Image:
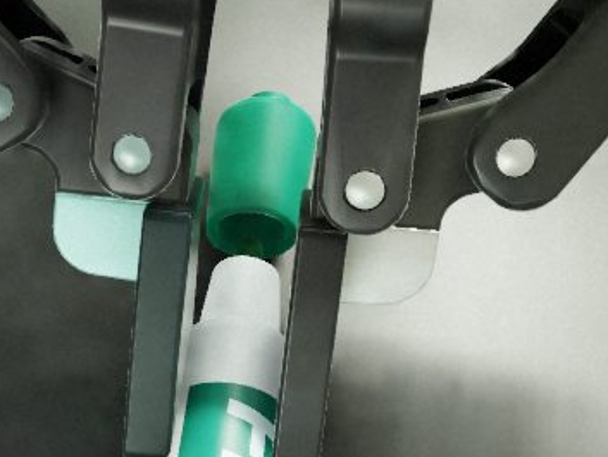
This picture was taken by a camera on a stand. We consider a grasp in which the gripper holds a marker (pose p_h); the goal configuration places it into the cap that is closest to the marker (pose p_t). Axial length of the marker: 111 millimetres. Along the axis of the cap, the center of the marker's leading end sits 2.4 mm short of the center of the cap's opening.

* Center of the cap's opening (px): (250, 234)
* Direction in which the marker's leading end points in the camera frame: [0.08, -0.75, 0.66]
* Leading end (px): (250, 241)
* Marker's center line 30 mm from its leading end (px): (230, 397)
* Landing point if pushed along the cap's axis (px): (252, 230)

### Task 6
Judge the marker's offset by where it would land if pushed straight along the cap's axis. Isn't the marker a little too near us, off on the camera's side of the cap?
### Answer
Yes

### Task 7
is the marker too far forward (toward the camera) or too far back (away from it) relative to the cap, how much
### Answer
too far forward, 1.5 mm
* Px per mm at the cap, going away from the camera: 3.2

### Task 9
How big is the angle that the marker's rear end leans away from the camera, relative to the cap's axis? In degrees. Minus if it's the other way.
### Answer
-5
